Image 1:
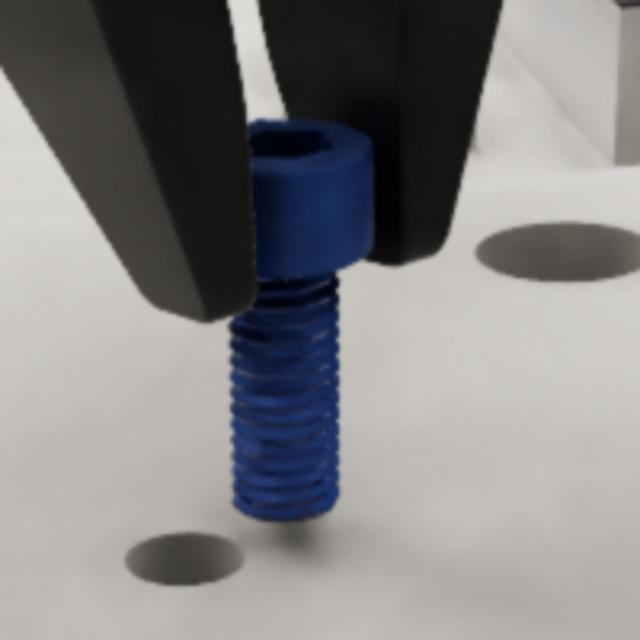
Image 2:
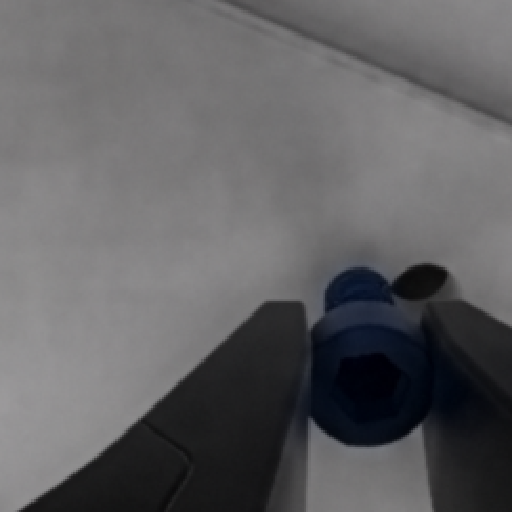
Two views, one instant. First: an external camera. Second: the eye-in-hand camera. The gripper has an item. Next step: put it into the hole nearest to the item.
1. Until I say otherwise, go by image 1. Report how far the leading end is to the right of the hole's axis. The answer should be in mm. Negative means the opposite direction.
7.7
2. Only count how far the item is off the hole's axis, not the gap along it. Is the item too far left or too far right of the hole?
right
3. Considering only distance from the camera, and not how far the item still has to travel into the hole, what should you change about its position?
Move it closer to the camera
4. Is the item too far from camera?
Yes
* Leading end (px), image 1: [285, 502]
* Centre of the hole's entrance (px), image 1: [185, 557]
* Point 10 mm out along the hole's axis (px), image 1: [181, 436]
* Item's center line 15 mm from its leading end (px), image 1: [283, 317]
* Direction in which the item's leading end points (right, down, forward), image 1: [0.07, 0.88, 0.46]
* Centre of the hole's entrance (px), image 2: [425, 300]
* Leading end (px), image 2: [358, 299]
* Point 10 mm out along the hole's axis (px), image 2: [434, 327]
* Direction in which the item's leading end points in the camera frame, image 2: [0.04, -0.13, 0.99]
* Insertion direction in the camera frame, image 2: [0.04, -0.13, 0.99]
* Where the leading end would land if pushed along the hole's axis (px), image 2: [357, 292]
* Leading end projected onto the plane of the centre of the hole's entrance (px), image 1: [286, 536]
